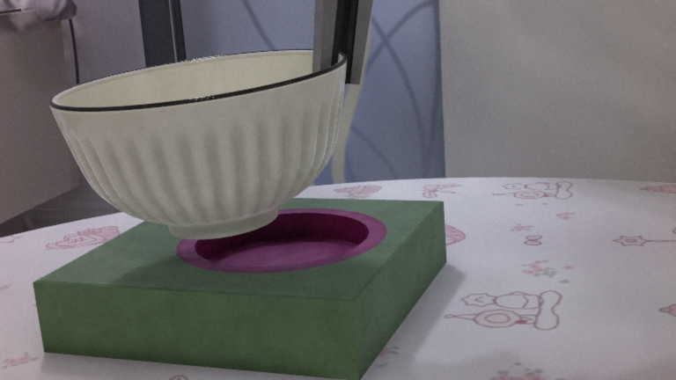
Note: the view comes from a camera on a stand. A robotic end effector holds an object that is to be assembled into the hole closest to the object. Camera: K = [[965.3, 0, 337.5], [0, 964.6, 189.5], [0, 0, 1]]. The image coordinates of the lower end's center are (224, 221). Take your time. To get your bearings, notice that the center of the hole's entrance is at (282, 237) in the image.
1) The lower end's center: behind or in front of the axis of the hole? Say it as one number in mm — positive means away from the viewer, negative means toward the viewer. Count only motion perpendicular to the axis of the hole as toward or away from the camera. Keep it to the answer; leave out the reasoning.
-22.1
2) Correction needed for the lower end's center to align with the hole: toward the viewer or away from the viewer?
away
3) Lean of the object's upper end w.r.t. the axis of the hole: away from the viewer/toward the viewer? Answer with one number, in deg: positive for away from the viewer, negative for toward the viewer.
-0.6
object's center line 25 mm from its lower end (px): (214, 164)
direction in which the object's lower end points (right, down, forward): [0.13, 0.96, 0.26]
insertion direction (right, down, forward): [0.08, 0.97, 0.25]
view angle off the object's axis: 73.9°
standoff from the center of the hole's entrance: 16.5 mm
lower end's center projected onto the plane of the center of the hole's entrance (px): (228, 258)
